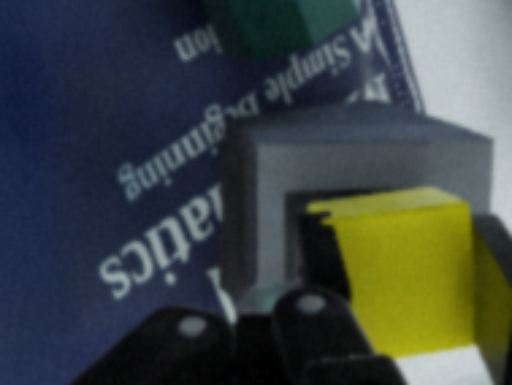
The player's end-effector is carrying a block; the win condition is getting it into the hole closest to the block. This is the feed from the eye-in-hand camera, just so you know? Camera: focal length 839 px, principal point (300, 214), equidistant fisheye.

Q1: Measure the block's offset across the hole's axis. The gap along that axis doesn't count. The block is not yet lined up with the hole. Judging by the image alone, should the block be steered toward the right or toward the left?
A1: Toward the left
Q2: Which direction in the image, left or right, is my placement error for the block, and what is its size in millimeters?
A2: Right, 3.6 mm
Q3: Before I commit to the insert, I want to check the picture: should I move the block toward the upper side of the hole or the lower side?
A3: Move it toward the lower side in the picture.
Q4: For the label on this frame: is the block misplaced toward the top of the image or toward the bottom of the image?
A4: Top
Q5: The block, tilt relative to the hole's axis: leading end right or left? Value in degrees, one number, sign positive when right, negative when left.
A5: 5
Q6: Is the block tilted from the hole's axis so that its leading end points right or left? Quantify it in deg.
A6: 5° right
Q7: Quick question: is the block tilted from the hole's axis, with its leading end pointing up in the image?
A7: no
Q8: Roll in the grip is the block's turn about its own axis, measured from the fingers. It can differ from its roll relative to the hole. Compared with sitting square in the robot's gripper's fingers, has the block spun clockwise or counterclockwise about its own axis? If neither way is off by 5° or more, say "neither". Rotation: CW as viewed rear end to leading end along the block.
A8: counterclockwise
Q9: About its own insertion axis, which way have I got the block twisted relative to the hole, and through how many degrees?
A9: Counterclockwise, through 7 degrees.
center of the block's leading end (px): (378, 257)
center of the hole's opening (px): (345, 249)
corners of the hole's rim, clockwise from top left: (284, 191), (405, 187), (401, 303), (284, 310)
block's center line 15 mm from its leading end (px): (390, 270)
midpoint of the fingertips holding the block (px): (394, 254)
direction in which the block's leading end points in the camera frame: [-0.08, -0.13, 0.99]
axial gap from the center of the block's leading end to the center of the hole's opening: 19.0 mm
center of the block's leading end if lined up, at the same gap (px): (362, 271)
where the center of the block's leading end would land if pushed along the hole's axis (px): (359, 236)
